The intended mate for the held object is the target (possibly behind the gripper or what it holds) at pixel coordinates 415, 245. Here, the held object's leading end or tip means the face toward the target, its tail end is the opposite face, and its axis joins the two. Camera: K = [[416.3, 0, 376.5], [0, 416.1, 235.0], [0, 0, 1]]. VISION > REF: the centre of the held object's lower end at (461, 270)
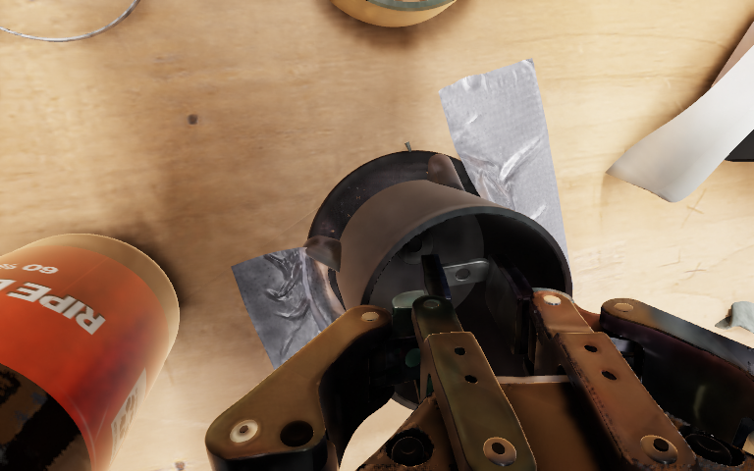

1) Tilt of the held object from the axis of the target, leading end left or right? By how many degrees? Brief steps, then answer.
Leading end at (461, 270)
10 mm back along its center line: (466, 284)
If it were straight, that would be at (471, 279)
The difference has a component of 4.9 px left
At about 2.44 px/mm, that's 4.9 / 2.44 = 2.0 mm
Its tail end leans asin(2.0 / 10) = 12° that way, so its leading end points right
=> Right, 12°
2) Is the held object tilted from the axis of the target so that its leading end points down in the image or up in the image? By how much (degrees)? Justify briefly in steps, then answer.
Leading end at (461, 270)
10 mm back along its center line: (466, 284)
If it were straight, that would be at (471, 279)
The difference has a component of 5.8 px down in the image
At about 2.45 px/mm, that's 5.8 / 2.45 = 2.4 mm
Its tail end leans asin(2.4 / 10) = 14° that way, so its leading end points up in the image
=> Up, 14°
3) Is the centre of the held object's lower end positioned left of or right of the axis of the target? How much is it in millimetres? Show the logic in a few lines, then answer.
Leading end at (461, 270), target at (415, 245)
Gap along the axis ≈ 33.8 mm
Pushed straight on, it lands at (433, 248)
Its miss has a component of 18.1 px right
Scale that way ≈ 1.99 px/mm
Offset = 18.1 / 1.99 = 9.1 mm
=> Right, 9.1 mm
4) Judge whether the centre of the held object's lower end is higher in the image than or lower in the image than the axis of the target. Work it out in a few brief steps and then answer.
Leading end at (461, 270), target at (415, 245)
Gap along the axis ≈ 33.8 mm
Pushed straight on, it lands at (433, 248)
Its miss has a component of 4.1 px down in the image
Scale that way ≈ 2.0 px/mm
Offset = 4.1 / 2.0 = 2.0 mm
=> Lower
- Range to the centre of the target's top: 20.0 cm
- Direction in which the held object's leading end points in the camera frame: [0.00, -0.47, 0.88]
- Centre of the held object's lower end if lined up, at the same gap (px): (440, 267)
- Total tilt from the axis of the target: 18°
